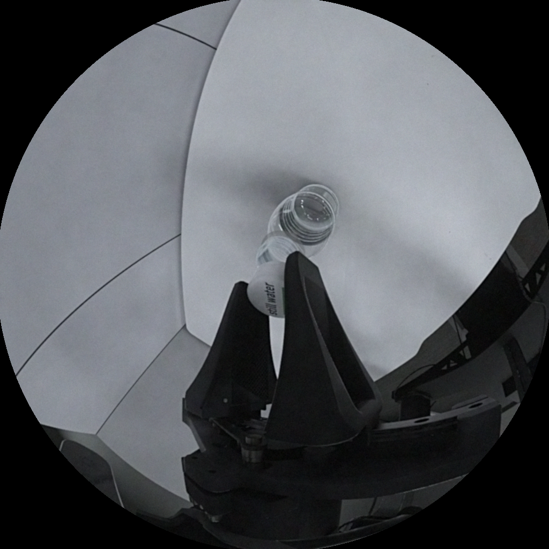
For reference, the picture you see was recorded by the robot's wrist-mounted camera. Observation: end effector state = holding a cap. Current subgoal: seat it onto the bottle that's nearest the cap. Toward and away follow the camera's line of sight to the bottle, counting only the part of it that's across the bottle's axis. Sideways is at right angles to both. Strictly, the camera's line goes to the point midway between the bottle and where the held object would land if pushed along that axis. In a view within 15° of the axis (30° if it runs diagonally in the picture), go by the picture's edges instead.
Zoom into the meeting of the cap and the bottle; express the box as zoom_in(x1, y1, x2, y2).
zoom_in(230, 220, 350, 340)
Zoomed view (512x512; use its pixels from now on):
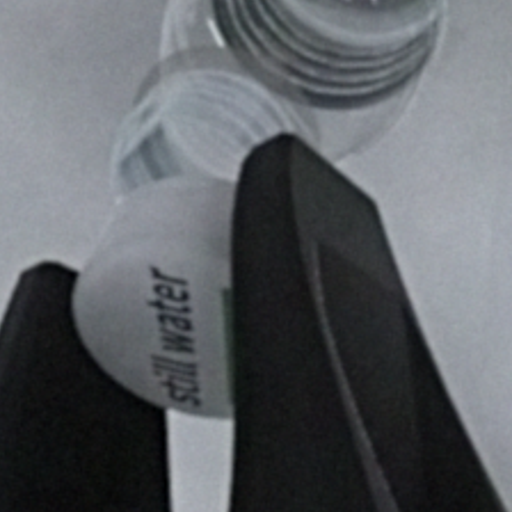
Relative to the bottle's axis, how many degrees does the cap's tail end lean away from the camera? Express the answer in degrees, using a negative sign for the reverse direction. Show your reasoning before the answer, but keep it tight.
If it were straight, the cap would be seen about 41° from end-on
It's seen about 45° from end-on
Its tail end leans 45 - 41 = 4° further from the camera, so its leading end points nearer to the camera
=> 4
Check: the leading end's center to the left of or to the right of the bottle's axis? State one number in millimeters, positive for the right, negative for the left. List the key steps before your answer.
Leading end at (216, 274), bottle at (184, 193)
Gap along the axis ≈ 14.1 mm
Pushed straight on, it lands at (248, 218)
Its miss has a component of 67.9 px to the right
Scale that way ≈ 7.0 px/mm
Offset = 67.9 / 7.0 = 9.7 mm
=> 9.7
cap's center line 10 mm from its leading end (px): (195, 330)
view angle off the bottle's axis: 37°
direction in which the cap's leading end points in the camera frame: [0.27, -0.63, 0.73]
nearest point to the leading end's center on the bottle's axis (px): (146, 246)
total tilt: 8°
